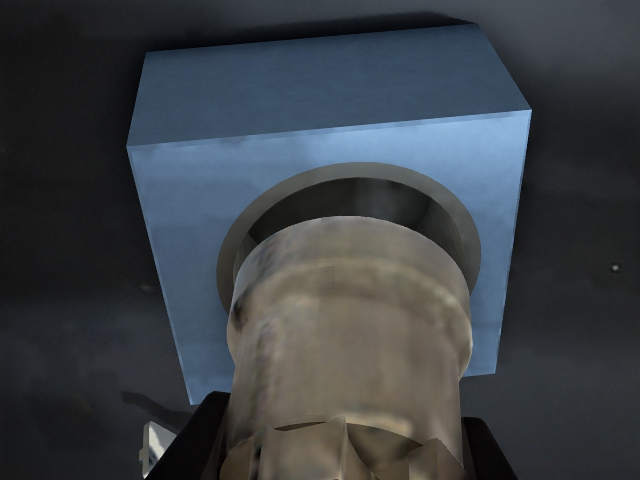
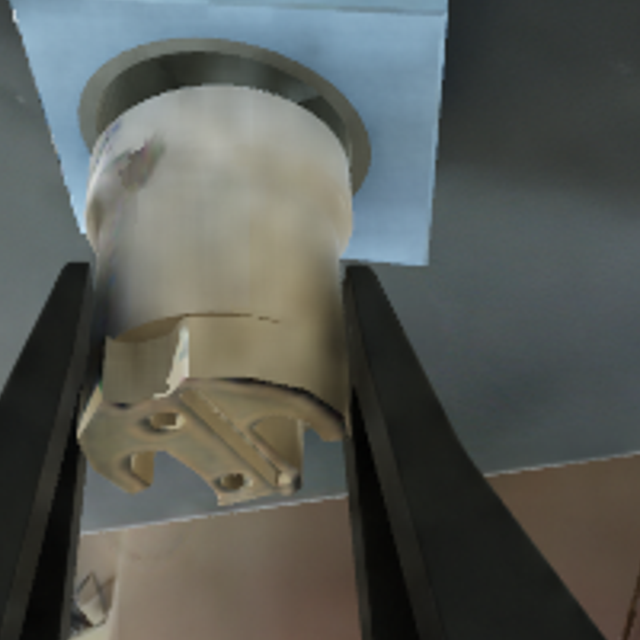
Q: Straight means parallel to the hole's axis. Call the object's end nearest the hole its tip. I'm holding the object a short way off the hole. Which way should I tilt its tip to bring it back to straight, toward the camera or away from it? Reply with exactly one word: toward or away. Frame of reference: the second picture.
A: toward

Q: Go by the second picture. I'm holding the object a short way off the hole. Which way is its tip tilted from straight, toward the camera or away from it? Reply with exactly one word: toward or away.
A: away

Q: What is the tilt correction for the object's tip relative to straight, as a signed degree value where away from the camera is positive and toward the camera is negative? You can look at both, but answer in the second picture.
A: -5°

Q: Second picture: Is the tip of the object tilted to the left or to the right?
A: The tip is tilted to the left.
